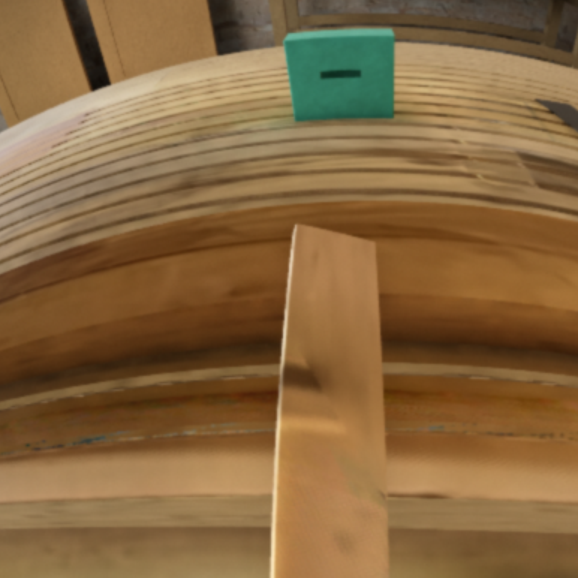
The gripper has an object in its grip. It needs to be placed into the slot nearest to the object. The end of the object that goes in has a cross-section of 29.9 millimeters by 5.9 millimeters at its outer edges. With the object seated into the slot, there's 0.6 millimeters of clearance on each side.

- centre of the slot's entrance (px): x=340, y=74
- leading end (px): x=334, y=236
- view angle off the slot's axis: 16°
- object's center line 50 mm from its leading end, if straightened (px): x=330, y=331
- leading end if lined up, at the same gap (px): x=328, y=255
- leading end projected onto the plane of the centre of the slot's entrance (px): x=343, y=64
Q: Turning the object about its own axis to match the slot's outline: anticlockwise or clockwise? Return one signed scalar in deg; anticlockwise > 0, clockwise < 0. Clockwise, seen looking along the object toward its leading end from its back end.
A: 20
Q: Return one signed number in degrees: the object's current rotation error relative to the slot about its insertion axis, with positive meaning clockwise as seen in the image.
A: 20
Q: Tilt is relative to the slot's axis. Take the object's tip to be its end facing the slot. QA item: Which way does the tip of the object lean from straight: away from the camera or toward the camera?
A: The tip leans 3° toward the camera.
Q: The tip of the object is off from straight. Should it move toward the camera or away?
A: away
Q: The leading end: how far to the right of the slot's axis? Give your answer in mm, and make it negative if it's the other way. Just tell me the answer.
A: 1.8
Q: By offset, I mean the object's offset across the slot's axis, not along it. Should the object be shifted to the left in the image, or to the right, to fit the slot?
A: It should be shifted to the left.
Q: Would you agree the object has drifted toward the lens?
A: Yes
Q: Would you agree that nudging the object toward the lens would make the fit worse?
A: Yes
